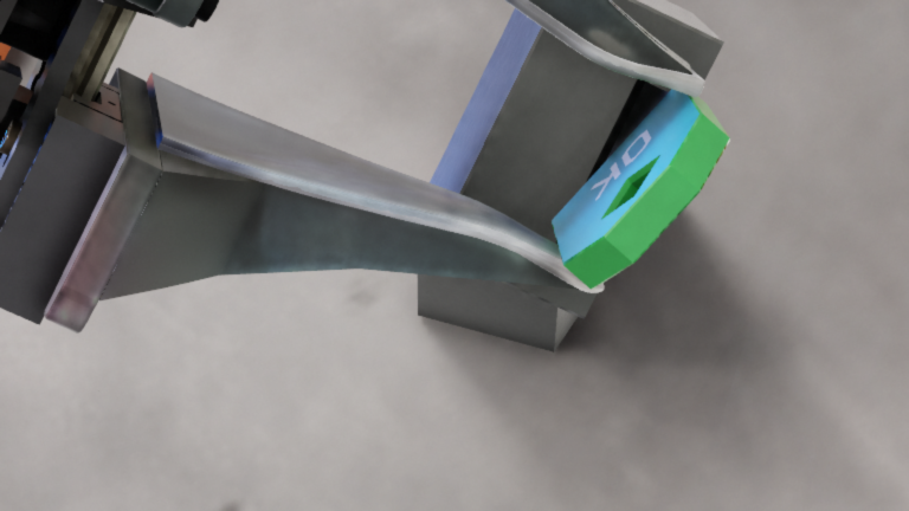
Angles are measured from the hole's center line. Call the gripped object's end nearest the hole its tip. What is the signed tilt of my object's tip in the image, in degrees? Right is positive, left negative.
4°

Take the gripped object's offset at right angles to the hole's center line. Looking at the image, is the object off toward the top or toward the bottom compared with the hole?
It's off toward the top of the image.

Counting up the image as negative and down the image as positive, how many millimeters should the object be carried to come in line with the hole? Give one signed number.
+7.3 mm

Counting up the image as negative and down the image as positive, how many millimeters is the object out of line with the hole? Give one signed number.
-7.3 mm

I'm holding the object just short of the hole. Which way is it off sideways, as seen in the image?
Left.

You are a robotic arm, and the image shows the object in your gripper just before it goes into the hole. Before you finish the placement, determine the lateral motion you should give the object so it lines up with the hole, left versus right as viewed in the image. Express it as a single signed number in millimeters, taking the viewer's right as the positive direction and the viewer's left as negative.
+2.2 mm

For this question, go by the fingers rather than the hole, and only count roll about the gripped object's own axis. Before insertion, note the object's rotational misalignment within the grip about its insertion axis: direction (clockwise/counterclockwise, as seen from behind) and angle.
Clockwise, 15°

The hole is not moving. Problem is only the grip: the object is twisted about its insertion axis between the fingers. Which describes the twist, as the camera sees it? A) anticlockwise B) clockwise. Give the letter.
B

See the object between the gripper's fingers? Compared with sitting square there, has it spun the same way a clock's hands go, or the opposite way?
It has spun the same way as a clock's hands, by 15°.

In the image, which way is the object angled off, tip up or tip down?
Tip down

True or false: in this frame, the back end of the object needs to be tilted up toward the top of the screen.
False

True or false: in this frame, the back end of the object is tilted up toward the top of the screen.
True

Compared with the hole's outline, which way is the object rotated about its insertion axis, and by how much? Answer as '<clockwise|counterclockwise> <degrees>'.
clockwise 16

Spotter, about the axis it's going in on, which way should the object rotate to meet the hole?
Counterclockwise
